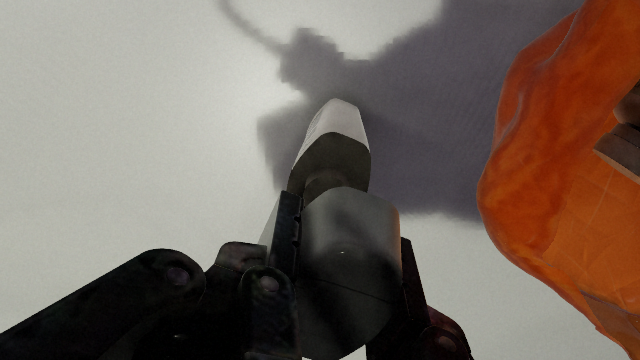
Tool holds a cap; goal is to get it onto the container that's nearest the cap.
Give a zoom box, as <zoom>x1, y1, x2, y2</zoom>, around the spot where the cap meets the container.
<zoom>260, 140, 480, 360</zoom>
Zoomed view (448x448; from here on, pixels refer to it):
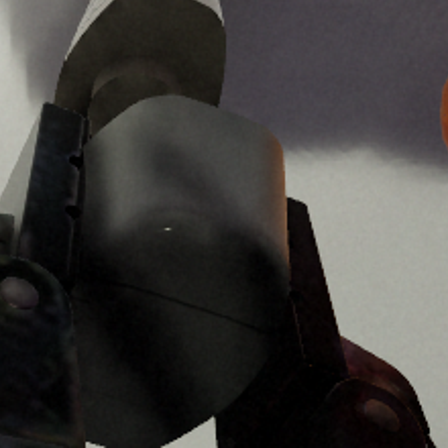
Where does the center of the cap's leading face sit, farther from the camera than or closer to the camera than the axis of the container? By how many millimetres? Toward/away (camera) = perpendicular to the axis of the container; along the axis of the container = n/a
0 mm
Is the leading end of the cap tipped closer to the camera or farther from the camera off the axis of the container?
closer
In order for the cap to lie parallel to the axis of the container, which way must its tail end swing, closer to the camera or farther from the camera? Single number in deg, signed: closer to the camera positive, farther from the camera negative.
19
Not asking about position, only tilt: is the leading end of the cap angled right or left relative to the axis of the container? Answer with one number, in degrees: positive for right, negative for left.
1
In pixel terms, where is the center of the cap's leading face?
x=156, y=221
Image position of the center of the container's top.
x=135, y=119
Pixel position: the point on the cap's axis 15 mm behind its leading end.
x=151, y=302
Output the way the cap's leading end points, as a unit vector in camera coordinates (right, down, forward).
[0.07, -0.60, 0.80]
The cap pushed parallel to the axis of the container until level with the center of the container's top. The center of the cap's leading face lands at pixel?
x=157, y=119
